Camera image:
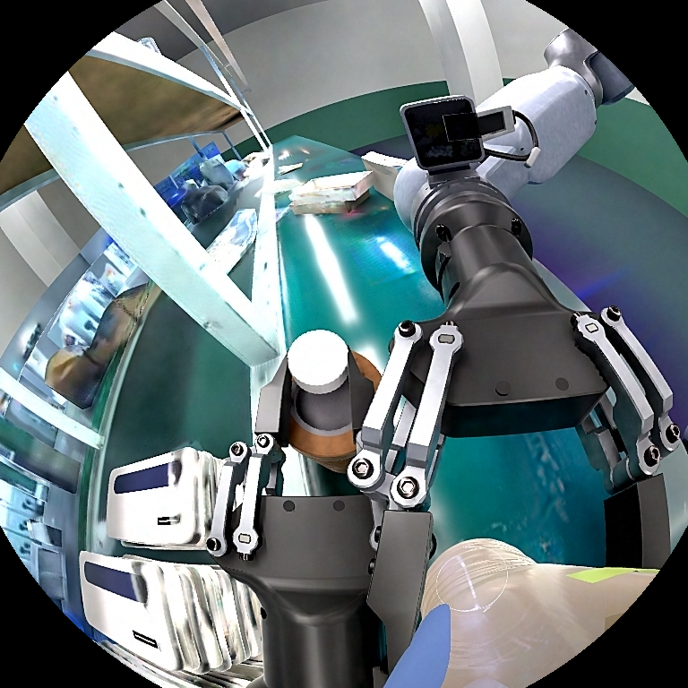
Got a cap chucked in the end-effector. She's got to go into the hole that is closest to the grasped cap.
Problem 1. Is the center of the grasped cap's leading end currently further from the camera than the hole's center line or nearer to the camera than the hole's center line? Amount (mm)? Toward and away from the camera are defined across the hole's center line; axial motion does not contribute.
19.4 mm further

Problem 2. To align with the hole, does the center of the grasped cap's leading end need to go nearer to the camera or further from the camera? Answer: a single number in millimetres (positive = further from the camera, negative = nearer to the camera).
-19.4

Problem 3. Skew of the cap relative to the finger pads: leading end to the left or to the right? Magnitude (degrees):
0.4 degrees left
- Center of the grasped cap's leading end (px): (320, 366)
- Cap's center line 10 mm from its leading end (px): (318, 359)
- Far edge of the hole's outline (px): (324, 366)
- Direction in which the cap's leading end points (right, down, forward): [0.04, 0.49, 0.87]
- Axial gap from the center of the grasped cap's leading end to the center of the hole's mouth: 4.1 mm
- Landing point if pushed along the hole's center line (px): (320, 369)
